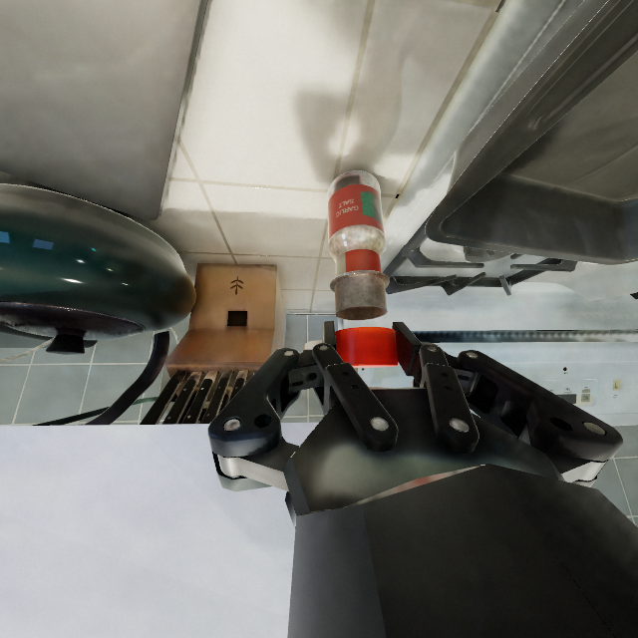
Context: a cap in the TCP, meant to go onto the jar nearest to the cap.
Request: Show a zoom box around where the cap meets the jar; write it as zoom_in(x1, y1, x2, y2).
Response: zoom_in(320, 270, 430, 380)
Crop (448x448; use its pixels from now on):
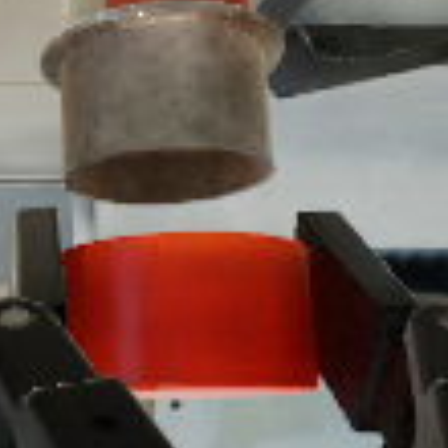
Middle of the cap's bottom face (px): [177, 255]
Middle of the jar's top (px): [167, 178]
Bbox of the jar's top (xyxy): [63, 144, 274, 205]
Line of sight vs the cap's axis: 80°
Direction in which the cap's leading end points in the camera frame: [-0.01, -0.97, 0.24]
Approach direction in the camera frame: [-0.02, -0.96, 0.27]
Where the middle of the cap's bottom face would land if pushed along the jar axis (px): [171, 172]
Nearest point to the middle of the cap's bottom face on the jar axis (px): [173, 260]
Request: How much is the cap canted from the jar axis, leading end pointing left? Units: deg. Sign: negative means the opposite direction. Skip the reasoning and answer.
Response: -1
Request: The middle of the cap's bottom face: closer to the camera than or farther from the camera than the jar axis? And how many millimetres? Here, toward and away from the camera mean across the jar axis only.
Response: Can't tell exactly from this view: somewhere between 8.0 mm closer and 3.0 mm farther. A closer look or another angle would help.
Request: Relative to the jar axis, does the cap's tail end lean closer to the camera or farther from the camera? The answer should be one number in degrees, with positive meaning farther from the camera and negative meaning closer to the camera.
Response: 2
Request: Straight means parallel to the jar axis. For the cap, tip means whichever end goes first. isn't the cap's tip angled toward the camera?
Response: yes
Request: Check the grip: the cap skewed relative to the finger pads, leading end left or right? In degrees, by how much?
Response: 1° left
